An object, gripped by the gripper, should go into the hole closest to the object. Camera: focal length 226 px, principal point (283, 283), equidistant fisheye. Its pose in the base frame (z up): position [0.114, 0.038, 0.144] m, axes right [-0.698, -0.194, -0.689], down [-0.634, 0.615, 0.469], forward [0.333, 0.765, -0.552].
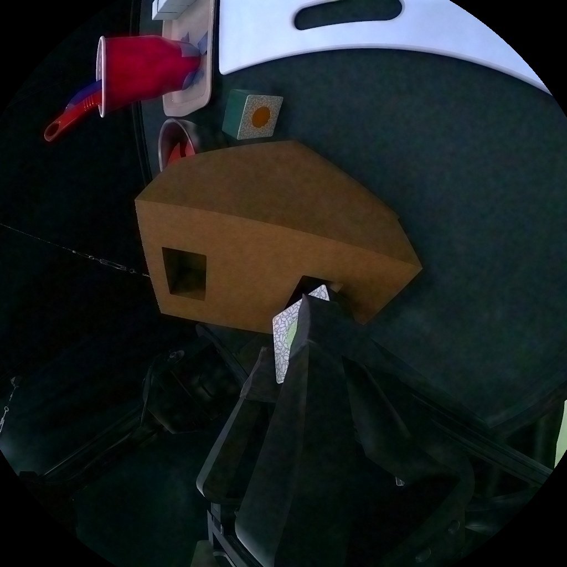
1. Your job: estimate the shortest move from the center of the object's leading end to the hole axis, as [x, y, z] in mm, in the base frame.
[-0.2, 0.0, -0.2]
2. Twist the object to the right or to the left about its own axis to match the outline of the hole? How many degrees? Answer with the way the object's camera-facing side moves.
27.6° left
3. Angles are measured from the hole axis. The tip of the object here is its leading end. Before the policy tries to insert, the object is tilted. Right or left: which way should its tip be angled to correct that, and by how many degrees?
Right, 6.2 degrees
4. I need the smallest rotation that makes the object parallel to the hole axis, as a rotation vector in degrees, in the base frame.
[-2, 5, -2]
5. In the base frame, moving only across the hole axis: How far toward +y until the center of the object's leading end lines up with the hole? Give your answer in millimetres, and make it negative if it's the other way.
0.0
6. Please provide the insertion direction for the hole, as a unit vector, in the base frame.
[0.69, 0.00, -0.73]
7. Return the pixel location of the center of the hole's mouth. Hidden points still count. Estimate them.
(309, 301)
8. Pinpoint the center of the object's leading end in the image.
(309, 308)
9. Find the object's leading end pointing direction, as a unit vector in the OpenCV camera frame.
[-0.08, -0.75, 0.66]
